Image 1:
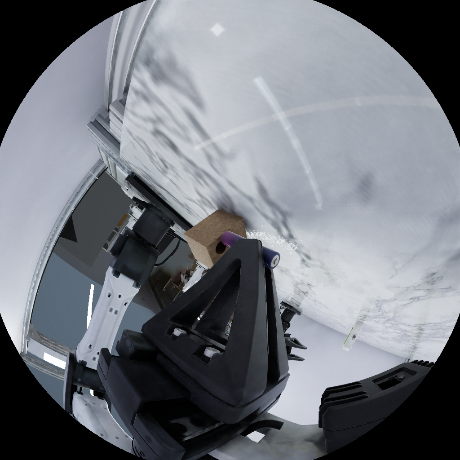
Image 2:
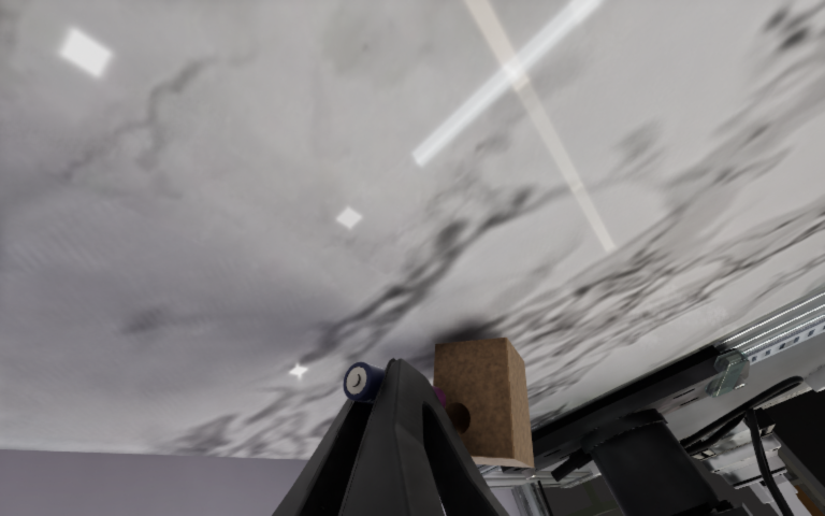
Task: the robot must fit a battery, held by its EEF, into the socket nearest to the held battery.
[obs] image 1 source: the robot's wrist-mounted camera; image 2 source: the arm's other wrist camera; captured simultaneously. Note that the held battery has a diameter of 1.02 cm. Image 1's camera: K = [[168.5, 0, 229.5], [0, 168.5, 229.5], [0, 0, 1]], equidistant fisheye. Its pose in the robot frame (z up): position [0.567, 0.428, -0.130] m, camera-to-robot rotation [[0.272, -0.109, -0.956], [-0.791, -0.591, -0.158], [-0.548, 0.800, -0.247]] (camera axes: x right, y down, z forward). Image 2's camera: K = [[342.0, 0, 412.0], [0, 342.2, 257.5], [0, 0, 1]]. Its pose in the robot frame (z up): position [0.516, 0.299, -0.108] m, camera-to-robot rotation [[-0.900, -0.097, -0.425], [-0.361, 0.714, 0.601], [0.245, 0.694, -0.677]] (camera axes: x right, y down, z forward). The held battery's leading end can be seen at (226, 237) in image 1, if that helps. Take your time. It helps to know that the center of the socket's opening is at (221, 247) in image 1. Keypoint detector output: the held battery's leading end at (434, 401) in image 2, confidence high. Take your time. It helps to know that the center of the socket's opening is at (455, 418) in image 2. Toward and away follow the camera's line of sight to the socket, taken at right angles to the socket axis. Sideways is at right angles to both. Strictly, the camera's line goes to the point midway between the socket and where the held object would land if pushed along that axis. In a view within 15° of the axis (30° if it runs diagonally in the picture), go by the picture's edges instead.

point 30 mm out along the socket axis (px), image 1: (253, 264)
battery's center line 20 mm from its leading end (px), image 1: (245, 247)
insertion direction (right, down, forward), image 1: [-0.71, -0.29, 0.63]
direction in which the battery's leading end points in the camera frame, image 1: [-0.63, -0.27, 0.73]
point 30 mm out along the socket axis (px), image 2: (417, 398)
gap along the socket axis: 2.7 mm
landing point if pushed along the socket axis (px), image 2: (437, 403)
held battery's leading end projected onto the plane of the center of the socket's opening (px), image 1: (223, 236)
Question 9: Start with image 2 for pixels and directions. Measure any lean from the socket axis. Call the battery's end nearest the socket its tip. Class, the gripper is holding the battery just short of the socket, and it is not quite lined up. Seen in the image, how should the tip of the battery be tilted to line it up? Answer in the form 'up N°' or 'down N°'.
down 7°
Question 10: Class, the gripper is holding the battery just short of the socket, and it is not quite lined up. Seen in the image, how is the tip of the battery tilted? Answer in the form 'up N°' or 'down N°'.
up 7°
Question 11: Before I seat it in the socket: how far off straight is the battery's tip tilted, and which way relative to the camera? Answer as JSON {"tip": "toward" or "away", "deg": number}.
{"tip": "toward", "deg": 3}
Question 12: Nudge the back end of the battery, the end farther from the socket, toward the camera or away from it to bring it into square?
Toward the camera
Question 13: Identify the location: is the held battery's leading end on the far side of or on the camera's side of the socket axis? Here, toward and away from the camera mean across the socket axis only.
far side
